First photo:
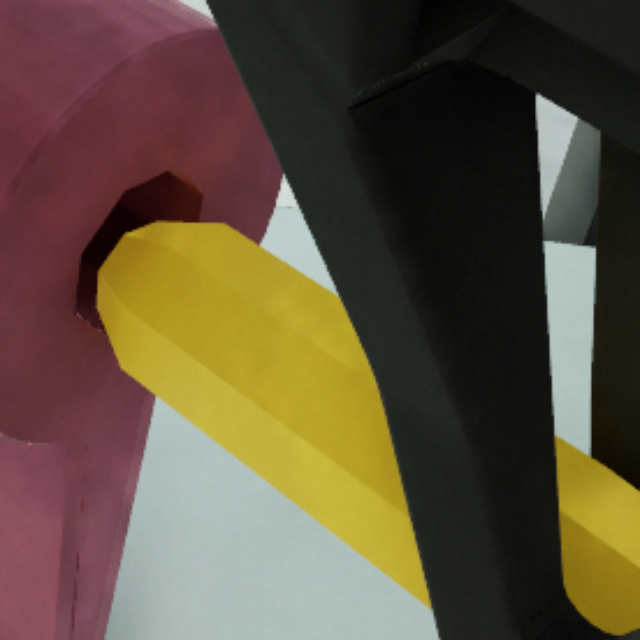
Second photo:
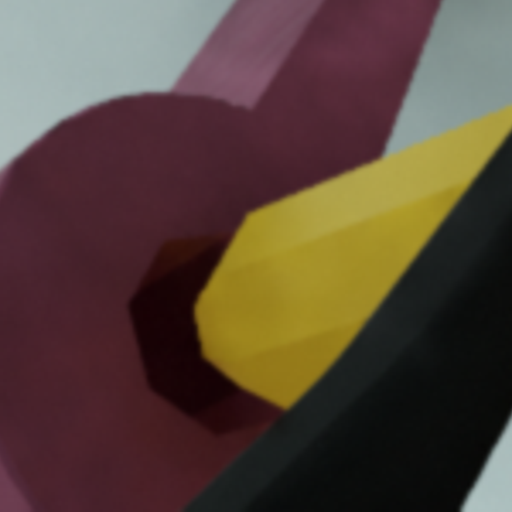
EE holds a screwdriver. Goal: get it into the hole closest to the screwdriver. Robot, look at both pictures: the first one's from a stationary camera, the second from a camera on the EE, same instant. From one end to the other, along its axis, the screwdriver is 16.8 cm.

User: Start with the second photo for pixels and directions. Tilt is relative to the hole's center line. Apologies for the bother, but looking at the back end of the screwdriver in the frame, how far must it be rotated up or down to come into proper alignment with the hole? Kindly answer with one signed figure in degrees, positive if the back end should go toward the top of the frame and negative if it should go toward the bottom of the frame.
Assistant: +7°
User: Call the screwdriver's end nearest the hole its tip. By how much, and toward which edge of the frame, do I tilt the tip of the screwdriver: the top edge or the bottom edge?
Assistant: 7° toward the bottom edge
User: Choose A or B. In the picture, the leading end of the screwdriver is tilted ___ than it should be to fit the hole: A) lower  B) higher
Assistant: B
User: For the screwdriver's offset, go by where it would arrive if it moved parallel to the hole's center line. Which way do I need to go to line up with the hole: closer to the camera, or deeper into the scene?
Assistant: Closer to the camera.
